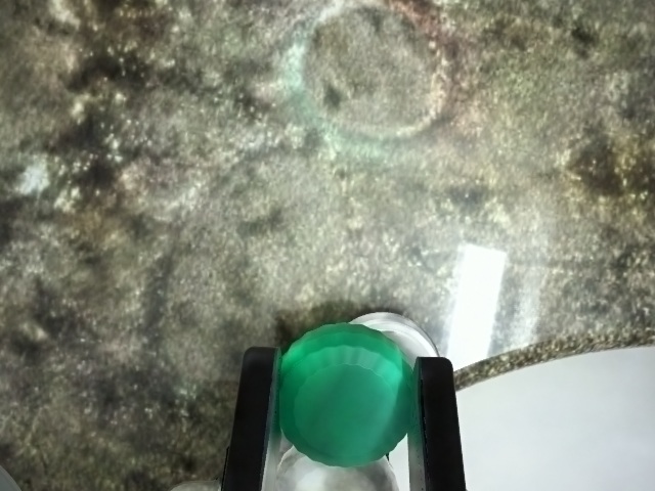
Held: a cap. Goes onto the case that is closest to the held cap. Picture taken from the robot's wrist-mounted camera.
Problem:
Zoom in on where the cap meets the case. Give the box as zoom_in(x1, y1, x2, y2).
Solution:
zoom_in(150, 151, 490, 491)
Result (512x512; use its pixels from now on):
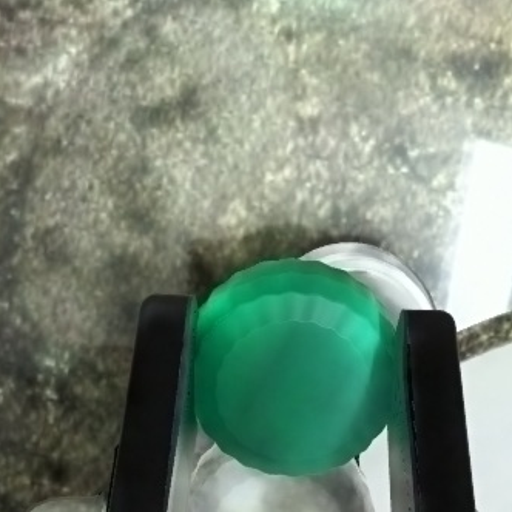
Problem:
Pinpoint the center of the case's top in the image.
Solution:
[354, 343]
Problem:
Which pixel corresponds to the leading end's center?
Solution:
[292, 356]
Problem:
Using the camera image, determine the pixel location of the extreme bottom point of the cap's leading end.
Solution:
[291, 450]
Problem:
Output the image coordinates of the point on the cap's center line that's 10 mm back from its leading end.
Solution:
[293, 391]
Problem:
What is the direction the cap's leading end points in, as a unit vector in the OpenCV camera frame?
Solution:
[0.01, -0.24, 0.97]
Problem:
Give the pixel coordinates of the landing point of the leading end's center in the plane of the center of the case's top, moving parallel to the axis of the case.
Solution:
[291, 344]
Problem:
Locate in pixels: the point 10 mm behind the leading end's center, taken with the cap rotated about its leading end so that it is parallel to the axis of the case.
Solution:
[293, 374]
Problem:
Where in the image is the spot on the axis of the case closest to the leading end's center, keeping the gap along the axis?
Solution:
[359, 355]
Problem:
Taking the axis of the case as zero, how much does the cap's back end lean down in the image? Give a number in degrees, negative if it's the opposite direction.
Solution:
+14
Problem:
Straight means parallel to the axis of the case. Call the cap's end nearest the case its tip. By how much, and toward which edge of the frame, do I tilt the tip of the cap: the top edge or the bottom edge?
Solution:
14° toward the bottom edge
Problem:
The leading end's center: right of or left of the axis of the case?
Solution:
left
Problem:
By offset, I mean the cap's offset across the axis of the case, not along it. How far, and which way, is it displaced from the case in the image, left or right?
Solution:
10 mm left
